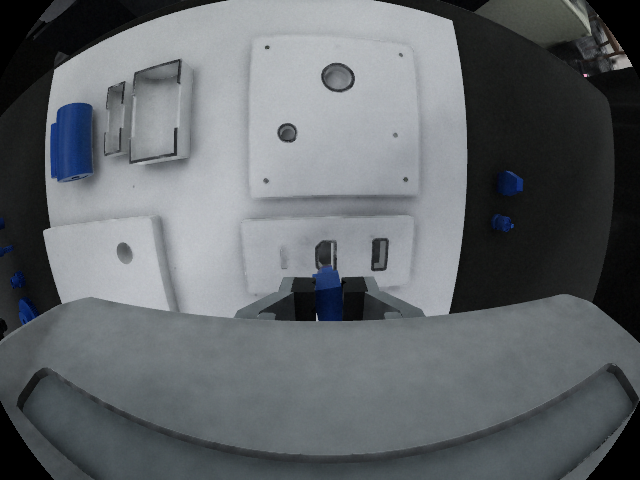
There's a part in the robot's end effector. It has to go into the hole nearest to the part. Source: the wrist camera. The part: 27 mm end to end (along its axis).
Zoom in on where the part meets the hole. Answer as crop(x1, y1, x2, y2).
crop(270, 210, 370, 310)
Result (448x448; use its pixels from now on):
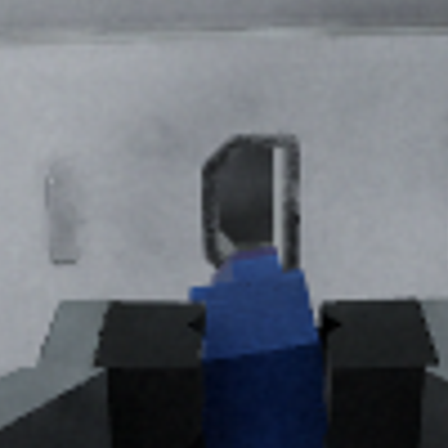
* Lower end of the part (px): [253, 318]
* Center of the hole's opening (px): [251, 210]
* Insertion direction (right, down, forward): [-0.09, -0.25, 0.96]
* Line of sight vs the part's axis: 27°
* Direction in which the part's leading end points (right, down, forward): [-0.06, -0.29, 0.96]
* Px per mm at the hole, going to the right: 6.8
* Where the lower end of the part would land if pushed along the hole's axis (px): [227, 225]
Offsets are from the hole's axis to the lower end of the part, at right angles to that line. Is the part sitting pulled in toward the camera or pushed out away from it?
Pushed out away from the camera, 1.1 mm.
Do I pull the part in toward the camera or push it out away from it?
Pull it in toward the camera, 1.1 mm.
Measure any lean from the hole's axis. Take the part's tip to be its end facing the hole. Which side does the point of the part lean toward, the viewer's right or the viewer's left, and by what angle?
The viewer's right, 2°
